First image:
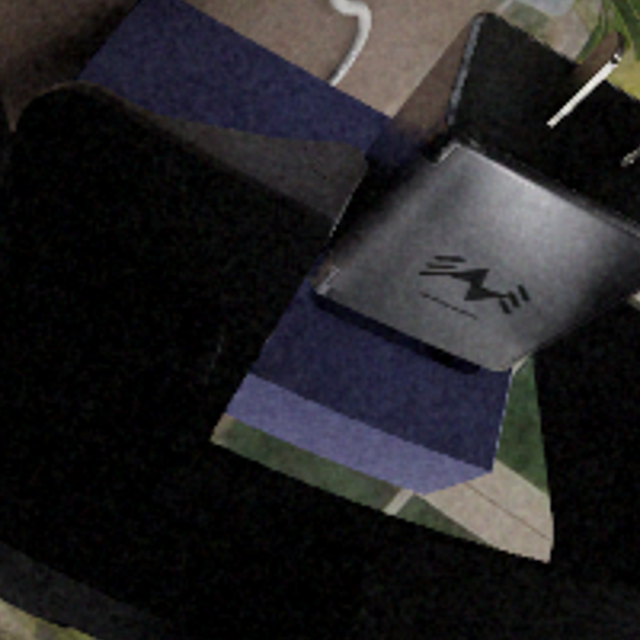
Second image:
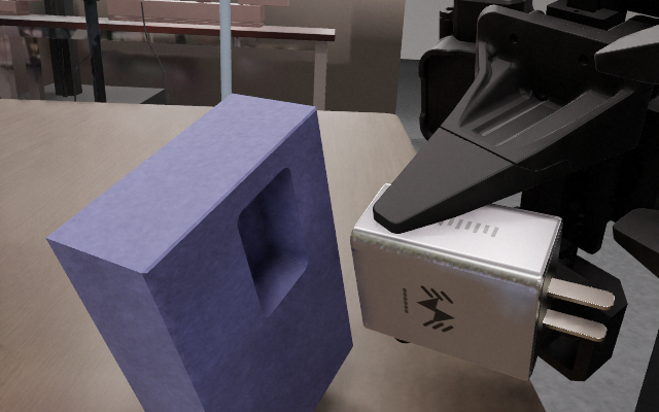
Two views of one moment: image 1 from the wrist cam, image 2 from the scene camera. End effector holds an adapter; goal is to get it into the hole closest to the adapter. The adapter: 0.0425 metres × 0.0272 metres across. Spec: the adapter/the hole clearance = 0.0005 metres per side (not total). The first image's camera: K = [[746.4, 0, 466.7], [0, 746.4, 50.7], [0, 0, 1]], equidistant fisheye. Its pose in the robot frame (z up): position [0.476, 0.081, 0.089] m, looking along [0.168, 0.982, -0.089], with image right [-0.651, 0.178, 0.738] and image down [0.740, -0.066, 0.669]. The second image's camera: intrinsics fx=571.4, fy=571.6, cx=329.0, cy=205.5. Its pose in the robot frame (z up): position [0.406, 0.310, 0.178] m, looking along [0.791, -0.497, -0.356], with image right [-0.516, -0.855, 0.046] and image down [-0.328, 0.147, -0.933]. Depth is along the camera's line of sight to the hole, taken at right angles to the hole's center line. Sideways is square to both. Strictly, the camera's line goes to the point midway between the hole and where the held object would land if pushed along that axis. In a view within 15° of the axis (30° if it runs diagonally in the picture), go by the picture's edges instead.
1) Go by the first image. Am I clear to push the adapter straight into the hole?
Not yet. Shift the adapter 14 mm away from the camera. Then push it straight in.

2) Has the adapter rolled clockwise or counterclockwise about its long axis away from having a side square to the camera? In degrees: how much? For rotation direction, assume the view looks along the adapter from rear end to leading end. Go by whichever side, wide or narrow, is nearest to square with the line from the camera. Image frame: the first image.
Counterclockwise, 29°

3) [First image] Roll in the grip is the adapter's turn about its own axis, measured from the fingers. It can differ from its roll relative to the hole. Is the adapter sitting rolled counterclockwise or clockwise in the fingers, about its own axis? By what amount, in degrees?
Counterclockwise, 1°
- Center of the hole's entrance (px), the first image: (408, 291)
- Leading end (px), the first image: (423, 275)
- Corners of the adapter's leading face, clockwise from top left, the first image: (345, 172), (526, 263), (505, 378), (300, 286)
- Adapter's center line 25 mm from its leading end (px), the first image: (491, 217)
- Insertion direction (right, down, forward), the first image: [-0.48, 0.61, 0.63]
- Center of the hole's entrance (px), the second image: (276, 244)
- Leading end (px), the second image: (374, 256)
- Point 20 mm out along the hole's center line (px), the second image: (332, 260)
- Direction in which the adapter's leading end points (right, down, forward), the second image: [-0.87, -0.20, 0.45]
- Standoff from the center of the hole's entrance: 28 mm
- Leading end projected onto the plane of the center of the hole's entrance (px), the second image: (300, 235)
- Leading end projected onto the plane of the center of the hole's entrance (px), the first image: (368, 324)
